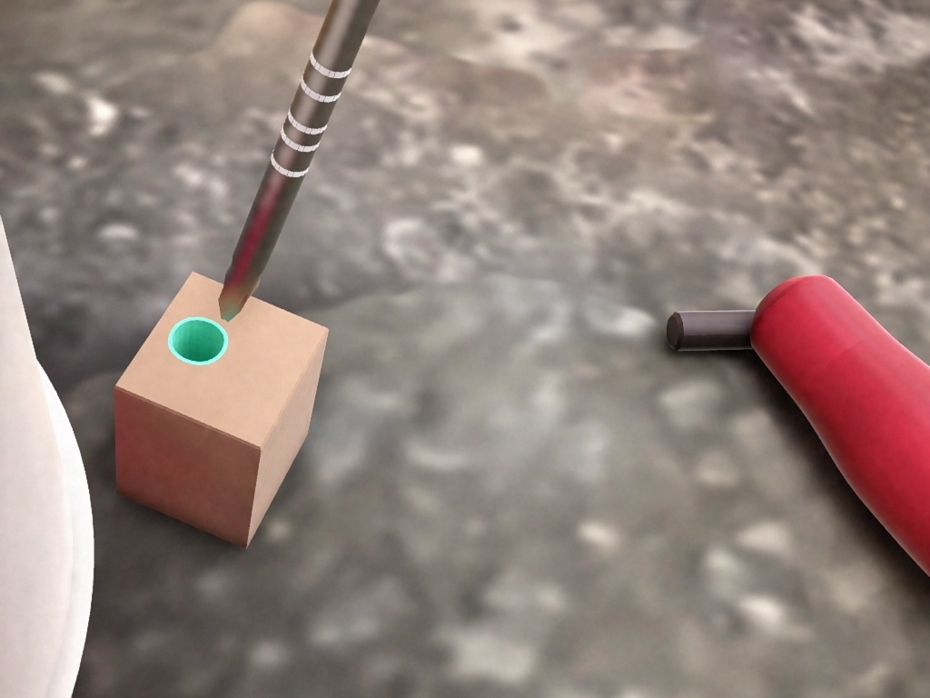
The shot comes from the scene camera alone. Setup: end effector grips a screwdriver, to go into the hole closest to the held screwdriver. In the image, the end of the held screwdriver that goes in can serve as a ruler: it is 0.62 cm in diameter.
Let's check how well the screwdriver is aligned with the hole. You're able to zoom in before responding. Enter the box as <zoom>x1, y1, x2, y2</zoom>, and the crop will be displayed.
<zoom>130, 220, 320, 410</zoom>
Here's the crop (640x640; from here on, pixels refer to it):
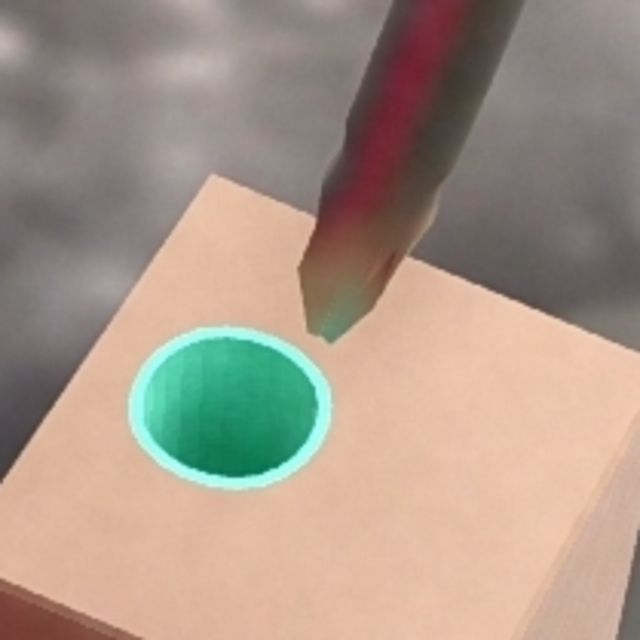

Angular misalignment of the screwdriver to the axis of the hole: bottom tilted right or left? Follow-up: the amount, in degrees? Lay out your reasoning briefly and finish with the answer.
Bottom at (322, 336)
20 mm back along its center line: (413, 114)
If it were straight, that would be at (343, 105)
The difference has a component of 69.8 px right
At about 19.66 px/mm, that's 69.8 / 19.66 = 3.6 mm
Its top leans asin(3.6 / 20) = 10° that way, so its bottom points left
So: 10° left

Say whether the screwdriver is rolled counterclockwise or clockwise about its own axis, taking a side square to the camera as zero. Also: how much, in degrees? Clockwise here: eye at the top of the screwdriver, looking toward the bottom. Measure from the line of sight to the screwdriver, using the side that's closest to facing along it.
7° clockwise

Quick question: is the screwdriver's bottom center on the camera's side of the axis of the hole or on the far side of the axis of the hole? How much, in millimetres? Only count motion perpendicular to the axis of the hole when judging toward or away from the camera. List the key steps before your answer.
Bottom at (322, 336), hole at (230, 406)
Gap along the axis ≈ 9.4 mm
Pushed straight in, it lands at (313, 434)
Its miss has a component of 21.1 px towards the camera
Scale that way ≈ 14.25 px/mm
Offset = 21.1 / 14.25 = 1.5 mm
So: 1.5 mm to the camera's side

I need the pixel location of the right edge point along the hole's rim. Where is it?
(319, 413)

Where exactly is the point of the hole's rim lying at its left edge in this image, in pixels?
(140, 399)

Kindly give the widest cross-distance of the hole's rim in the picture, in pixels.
177

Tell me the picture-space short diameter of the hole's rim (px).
139

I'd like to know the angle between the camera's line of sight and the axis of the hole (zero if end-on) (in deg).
36

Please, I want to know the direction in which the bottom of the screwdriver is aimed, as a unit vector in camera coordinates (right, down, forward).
[-0.38, 0.56, 0.74]

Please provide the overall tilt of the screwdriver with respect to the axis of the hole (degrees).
10
